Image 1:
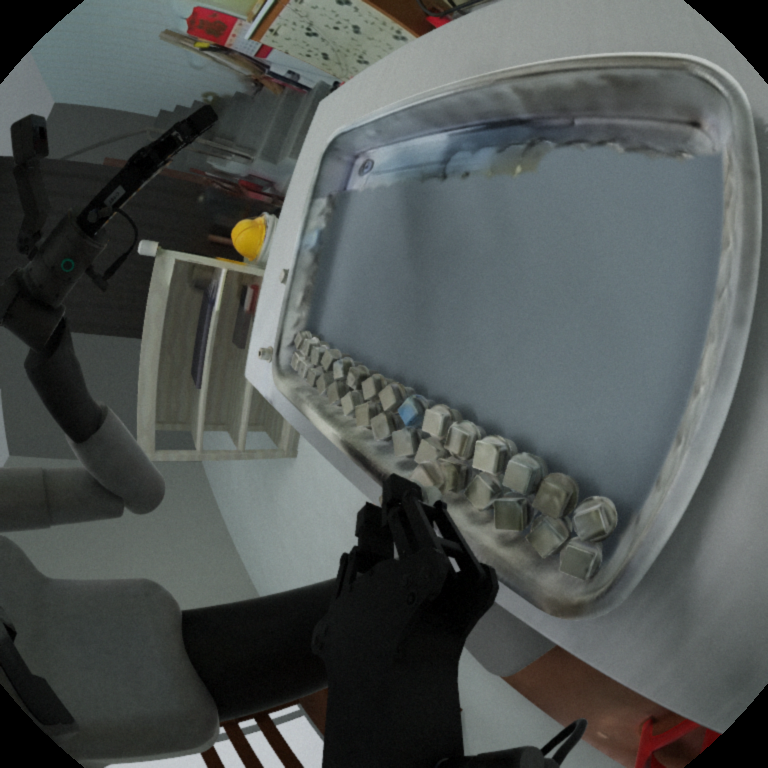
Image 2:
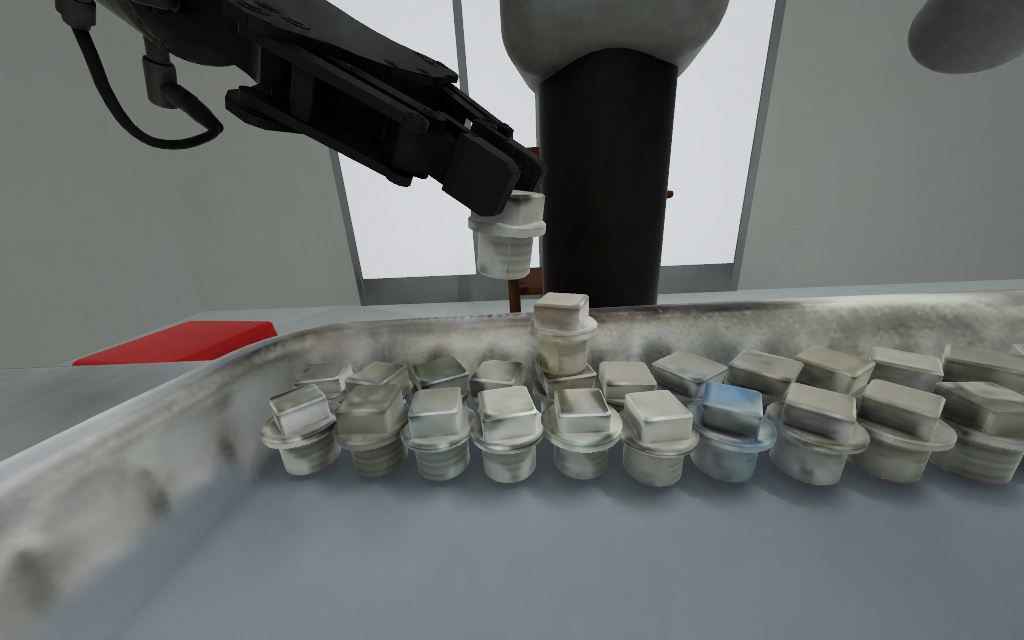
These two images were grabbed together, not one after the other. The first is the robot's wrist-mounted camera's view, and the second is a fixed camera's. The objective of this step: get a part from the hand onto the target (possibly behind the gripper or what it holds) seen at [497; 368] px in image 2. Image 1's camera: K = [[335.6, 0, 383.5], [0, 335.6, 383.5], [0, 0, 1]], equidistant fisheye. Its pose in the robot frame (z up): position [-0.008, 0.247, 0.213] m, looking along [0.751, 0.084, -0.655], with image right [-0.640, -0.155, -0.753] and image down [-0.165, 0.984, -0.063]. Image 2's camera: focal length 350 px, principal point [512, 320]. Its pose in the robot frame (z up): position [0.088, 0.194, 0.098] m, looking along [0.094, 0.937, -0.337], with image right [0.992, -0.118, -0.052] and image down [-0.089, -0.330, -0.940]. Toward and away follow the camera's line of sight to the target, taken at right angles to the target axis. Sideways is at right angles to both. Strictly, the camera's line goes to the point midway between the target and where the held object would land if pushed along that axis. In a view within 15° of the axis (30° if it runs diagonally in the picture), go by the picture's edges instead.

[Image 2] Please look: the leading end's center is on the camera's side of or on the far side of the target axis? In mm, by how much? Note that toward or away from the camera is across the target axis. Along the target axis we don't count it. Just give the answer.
camera's side, 0.3 mm
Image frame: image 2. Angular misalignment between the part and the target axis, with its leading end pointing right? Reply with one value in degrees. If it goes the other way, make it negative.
-8
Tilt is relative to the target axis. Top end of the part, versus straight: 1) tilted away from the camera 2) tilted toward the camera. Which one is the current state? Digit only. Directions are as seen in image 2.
2
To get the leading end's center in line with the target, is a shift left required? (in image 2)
yes
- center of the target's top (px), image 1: [478, 493]
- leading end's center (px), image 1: [432, 502]
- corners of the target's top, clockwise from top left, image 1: [476, 474], [495, 493], [479, 513], [462, 493]
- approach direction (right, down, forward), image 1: [0.75, 0.06, 0.66]
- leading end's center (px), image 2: [503, 271]
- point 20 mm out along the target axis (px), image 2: [494, 323]
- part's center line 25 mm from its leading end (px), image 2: [508, 202]
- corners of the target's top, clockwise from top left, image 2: [485, 357], [525, 361], [512, 382], [468, 377]
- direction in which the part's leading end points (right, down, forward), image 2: [-0.08, 0.90, 0.42]
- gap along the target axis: 40.4 mm
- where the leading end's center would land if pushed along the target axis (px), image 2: [509, 368]
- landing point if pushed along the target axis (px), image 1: [472, 490]
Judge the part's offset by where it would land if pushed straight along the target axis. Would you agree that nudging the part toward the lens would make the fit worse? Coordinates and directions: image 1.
No
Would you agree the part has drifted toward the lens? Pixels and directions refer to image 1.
No
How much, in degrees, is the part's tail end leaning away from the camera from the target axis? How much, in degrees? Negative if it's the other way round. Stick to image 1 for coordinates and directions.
2
